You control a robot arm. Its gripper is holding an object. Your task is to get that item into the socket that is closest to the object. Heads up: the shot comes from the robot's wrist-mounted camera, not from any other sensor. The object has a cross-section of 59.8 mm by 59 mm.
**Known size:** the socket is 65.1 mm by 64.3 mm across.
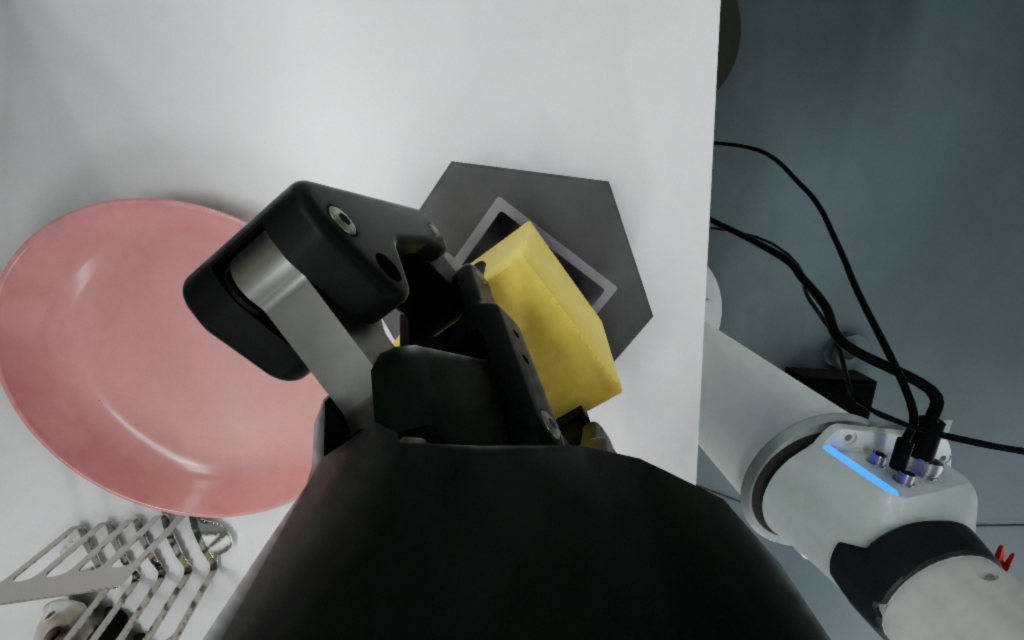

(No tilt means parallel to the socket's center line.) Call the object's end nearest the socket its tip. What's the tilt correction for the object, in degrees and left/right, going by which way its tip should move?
10° left
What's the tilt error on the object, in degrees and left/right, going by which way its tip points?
10° right
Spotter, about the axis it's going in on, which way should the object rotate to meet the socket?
Counterclockwise
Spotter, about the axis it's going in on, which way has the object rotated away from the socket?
Clockwise
